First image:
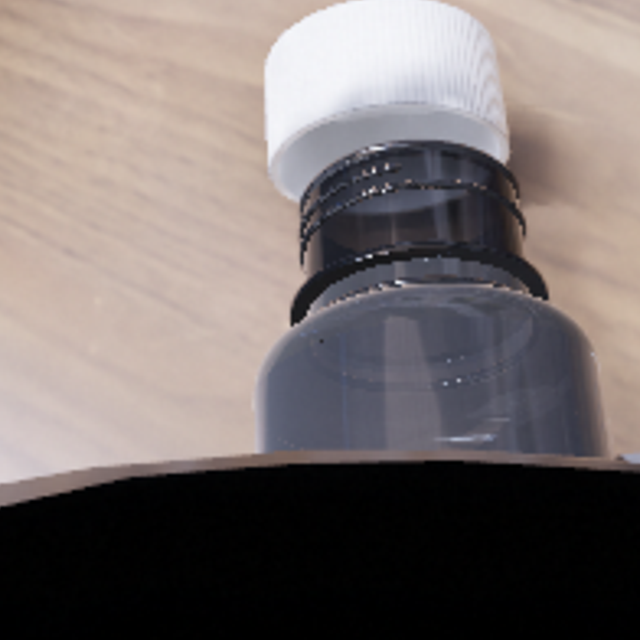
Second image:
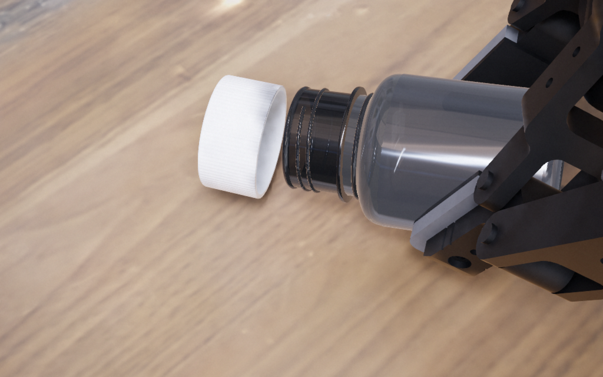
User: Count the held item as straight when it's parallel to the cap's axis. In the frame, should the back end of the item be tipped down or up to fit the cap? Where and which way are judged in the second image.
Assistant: down

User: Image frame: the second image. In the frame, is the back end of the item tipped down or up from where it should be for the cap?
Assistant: up

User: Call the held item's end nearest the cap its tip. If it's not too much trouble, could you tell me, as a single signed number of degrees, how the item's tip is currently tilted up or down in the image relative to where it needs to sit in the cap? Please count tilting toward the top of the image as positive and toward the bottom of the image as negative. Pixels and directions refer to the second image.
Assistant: -4°

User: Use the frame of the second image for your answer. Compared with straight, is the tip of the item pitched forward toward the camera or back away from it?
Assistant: The tip is pitched back away from the camera.

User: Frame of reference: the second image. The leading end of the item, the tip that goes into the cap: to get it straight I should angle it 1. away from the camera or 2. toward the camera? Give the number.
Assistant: 2

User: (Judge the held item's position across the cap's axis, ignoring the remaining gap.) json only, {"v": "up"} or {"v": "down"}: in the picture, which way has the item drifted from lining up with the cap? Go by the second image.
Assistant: {"v": "up"}
